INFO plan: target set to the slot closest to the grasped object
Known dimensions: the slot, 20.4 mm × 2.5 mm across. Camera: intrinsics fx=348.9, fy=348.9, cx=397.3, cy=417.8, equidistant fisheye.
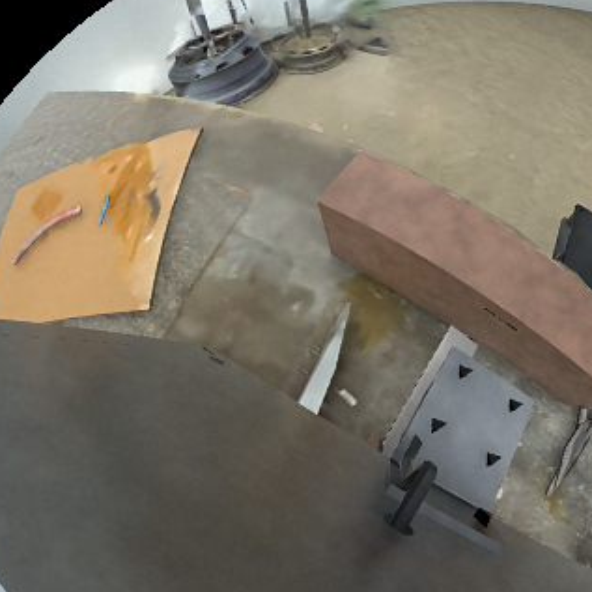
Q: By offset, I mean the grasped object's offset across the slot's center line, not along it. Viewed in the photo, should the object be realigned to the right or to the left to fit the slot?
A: Right
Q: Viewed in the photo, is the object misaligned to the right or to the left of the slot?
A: Left
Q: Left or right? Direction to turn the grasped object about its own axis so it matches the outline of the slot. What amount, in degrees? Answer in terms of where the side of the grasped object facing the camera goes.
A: left, 18°
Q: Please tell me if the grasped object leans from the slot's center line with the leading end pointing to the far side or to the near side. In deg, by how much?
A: near side, 2°
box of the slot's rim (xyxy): [483, 307, 518, 331]
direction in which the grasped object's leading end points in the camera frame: [0.52, -0.85, -0.02]
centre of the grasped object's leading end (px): (465, 335)
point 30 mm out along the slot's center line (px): (472, 368)
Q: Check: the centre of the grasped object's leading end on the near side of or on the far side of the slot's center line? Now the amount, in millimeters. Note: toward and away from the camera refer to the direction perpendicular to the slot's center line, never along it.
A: Can't tell exactly from this view: probably between 1 mm to the near side and 9 mm to the far side. I'd look again from closer, or from another side.
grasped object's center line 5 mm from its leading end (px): (460, 343)
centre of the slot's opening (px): (501, 319)
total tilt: 2°
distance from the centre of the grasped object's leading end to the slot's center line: 12 mm
